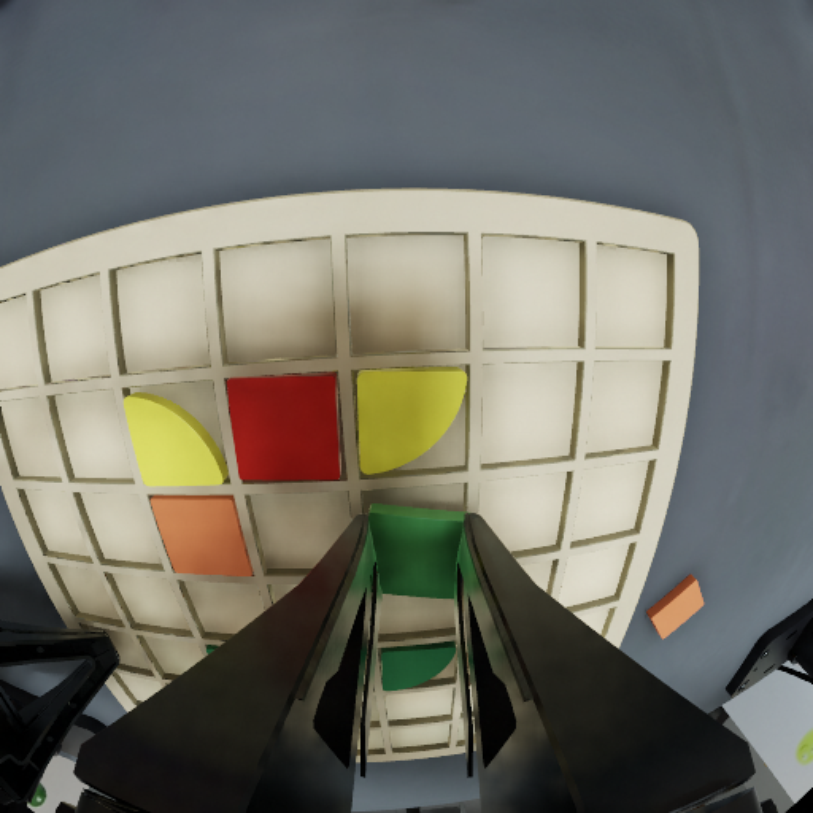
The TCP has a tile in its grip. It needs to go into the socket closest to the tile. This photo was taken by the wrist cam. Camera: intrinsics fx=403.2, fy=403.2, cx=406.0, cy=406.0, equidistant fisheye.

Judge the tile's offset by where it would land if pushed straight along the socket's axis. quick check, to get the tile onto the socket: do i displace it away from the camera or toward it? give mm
toward the camera, 3.2 mm

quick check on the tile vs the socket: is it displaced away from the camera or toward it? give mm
away from the camera, 3.2 mm

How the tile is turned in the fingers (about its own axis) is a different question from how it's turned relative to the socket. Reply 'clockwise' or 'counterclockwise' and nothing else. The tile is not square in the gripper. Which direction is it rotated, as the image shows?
clockwise

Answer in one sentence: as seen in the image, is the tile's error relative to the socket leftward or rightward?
Its error is leftward.

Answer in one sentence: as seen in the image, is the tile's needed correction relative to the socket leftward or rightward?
Its needed correction is rightward.

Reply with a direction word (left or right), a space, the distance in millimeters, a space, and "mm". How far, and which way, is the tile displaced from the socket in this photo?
left 0.8 mm

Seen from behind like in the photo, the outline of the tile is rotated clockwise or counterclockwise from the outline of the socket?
clockwise

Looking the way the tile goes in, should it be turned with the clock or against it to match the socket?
Against it

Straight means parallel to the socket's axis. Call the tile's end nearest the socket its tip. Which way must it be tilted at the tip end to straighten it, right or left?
left

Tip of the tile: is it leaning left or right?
Right.

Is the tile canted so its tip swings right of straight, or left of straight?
Right
